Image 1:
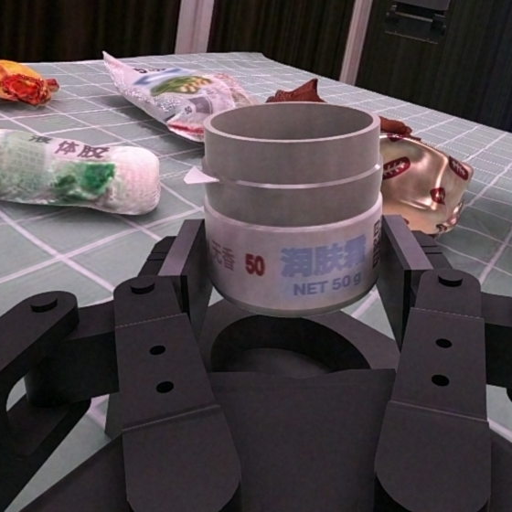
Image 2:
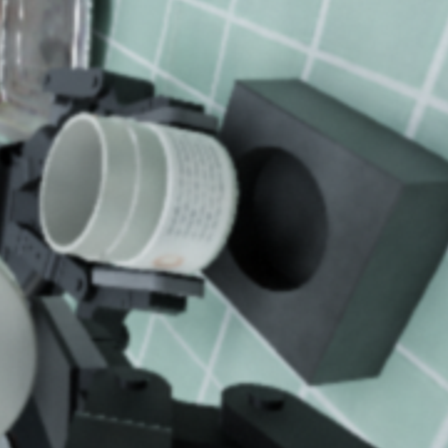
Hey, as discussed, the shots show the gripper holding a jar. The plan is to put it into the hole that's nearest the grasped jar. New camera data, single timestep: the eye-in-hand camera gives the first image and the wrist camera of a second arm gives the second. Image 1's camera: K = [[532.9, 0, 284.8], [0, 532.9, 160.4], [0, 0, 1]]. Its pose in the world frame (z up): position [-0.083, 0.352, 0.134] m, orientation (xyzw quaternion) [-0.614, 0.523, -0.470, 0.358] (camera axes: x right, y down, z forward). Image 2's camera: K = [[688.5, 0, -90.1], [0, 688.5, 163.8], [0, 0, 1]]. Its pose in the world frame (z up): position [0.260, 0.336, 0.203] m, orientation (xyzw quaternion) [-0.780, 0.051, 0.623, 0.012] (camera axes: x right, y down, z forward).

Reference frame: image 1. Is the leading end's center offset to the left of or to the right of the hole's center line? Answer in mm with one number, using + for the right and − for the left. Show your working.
Leading end at [293, 274], hole at [293, 364]
Gap along the axis ≈ 29.6 mm
Pushed straight in, it lands at [273, 359]
Its miss has a component of 20.7 px to the left
Scale that way ≈ 3.3 px/mm
Offset = 20.7 / 3.3 = 6.3 mm
Answer: -6.3
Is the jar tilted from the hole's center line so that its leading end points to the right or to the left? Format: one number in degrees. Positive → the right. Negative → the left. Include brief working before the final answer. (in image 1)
Leading end at [293, 274]
30 mm back along its center line: [292, 176]
If it were straight, that would be at [316, 178]
The difference has a component of 24.3 px to the left
At about 3.69 px/mm, that's 24.3 / 3.69 = 6.6 mm
Its back end leans asin(6.6 / 30) = 13° that way, so its leading end points to the right
Answer: 13
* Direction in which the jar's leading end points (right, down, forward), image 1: [0.02, 0.95, 0.30]
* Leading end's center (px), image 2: [193, 205]
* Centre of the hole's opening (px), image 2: [268, 218]
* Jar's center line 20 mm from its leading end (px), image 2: [141, 195]
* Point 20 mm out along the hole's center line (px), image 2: [218, 222]
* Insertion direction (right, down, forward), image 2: [0.97, -0.04, 0.22]
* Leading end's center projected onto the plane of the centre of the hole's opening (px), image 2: [268, 200]
